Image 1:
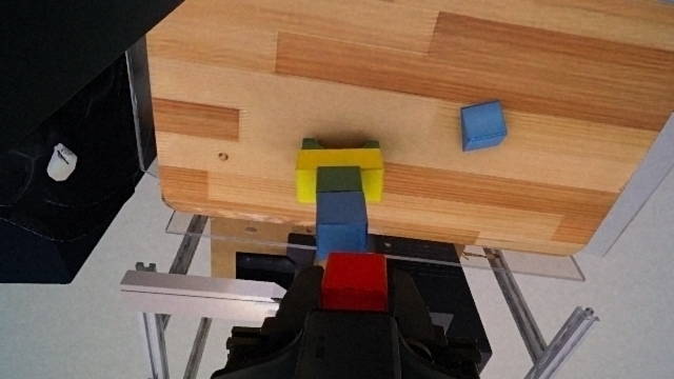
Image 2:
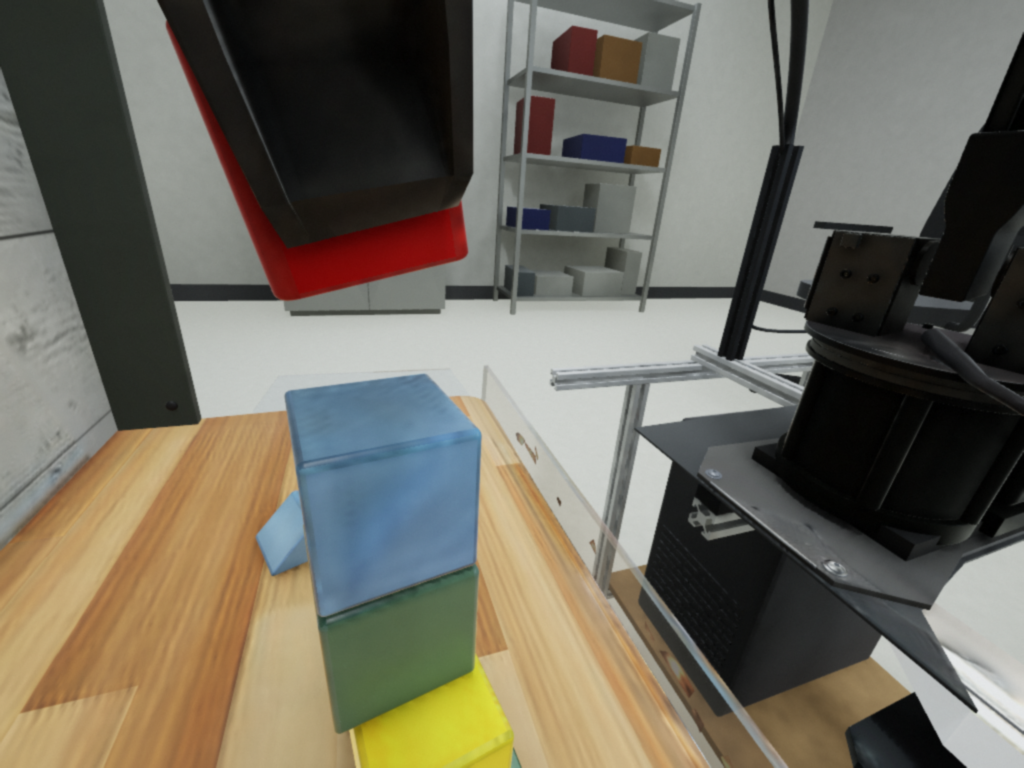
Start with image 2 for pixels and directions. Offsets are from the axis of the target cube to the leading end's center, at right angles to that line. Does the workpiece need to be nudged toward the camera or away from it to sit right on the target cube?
Toward it
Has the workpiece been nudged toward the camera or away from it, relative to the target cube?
Away from it
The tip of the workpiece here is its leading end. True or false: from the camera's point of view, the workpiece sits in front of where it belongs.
False
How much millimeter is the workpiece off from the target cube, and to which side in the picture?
0.9 mm to the left
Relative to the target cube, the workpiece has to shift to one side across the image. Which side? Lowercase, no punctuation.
right
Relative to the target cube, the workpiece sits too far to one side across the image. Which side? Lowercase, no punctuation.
left
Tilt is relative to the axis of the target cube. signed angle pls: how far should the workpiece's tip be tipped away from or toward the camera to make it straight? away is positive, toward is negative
-8°
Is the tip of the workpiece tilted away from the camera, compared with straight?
Yes
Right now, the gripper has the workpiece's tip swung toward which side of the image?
Right
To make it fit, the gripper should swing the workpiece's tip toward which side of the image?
Left
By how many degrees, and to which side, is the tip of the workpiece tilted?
11° to the right
